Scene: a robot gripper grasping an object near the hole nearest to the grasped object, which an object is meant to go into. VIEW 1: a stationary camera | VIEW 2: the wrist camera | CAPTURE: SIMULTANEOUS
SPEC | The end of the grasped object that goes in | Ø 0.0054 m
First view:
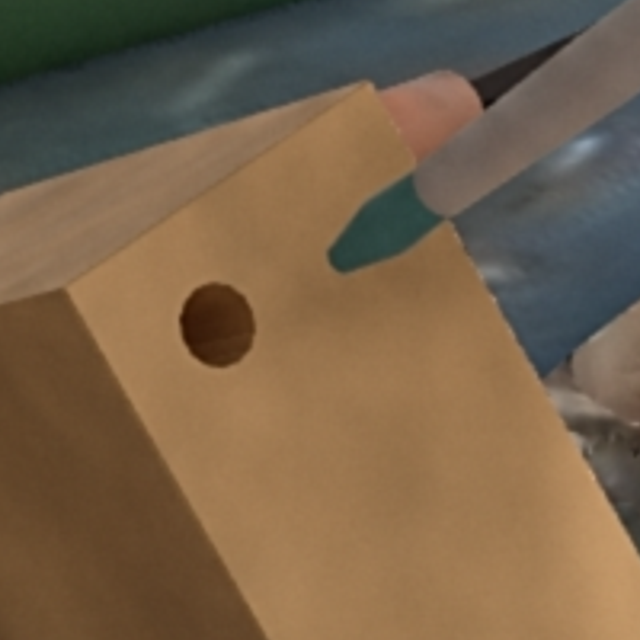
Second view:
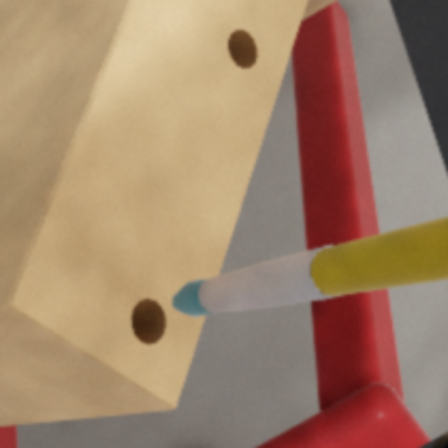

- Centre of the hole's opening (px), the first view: (217, 325)
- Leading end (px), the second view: (178, 302)
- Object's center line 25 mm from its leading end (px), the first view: (554, 104)
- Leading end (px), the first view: (336, 262)
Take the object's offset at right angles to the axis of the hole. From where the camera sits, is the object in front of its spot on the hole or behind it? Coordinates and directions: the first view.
behind
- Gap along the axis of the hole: 11 mm
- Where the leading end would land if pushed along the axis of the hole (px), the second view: (122, 311)
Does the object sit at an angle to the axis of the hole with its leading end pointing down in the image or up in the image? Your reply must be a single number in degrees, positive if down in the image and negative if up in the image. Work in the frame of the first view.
16
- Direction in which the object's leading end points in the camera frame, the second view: [-0.46, 0.23, 0.86]
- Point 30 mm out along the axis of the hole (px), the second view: (308, 297)
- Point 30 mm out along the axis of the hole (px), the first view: (430, 273)
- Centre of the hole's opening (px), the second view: (148, 321)
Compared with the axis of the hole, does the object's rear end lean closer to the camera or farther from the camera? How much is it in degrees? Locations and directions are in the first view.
Farther, 13°
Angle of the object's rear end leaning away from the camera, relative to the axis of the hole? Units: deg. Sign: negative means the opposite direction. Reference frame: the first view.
13
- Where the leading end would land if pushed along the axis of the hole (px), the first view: (258, 282)
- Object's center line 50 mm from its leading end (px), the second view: (359, 265)
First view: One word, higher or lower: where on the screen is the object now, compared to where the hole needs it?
higher
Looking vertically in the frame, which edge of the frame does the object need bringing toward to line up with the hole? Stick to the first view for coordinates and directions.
The bottom edge
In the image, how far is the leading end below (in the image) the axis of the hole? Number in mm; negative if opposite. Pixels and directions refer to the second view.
-2
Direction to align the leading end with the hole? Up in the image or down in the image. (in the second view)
Down
